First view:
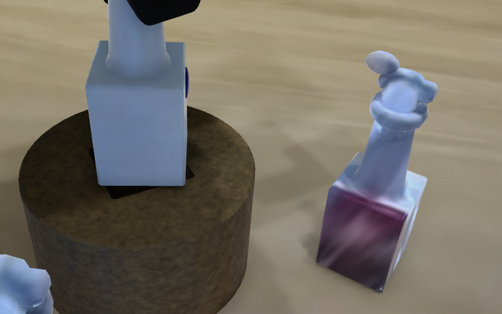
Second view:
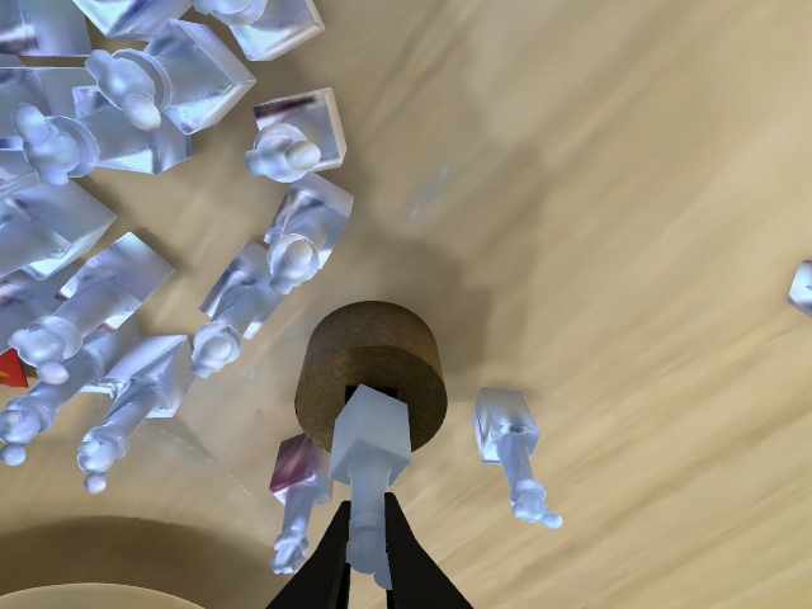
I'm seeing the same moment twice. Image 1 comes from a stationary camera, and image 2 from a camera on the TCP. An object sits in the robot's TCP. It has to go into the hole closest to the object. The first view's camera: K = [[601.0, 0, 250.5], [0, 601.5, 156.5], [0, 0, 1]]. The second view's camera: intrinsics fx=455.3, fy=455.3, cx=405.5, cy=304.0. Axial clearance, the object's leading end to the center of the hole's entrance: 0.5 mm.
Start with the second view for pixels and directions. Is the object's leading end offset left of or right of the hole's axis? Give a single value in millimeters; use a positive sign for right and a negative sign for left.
-0.2
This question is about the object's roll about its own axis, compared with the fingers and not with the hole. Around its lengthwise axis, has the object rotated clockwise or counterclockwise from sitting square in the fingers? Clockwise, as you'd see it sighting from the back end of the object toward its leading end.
Clockwise
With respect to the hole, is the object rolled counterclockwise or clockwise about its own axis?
Clockwise
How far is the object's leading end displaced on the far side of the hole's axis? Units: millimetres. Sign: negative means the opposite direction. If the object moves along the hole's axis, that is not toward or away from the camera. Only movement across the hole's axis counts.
1.5
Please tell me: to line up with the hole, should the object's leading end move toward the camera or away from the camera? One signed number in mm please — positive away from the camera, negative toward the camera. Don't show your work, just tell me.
-1.5
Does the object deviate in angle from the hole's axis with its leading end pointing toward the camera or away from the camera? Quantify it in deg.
Away, 1°
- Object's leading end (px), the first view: (145, 160)
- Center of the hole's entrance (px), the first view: (140, 162)
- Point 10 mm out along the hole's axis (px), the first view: (138, 135)
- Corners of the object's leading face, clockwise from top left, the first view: (109, 135), (187, 136), (185, 187), (98, 187)
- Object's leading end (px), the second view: (371, 411)
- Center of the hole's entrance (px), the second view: (371, 408)
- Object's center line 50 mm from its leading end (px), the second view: (368, 507)
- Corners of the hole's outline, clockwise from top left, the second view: (345, 384), (402, 388), (396, 430), (342, 427)
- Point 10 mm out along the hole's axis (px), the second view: (371, 424)
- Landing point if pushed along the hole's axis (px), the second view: (371, 411)
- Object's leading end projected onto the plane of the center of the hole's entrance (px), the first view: (145, 161)
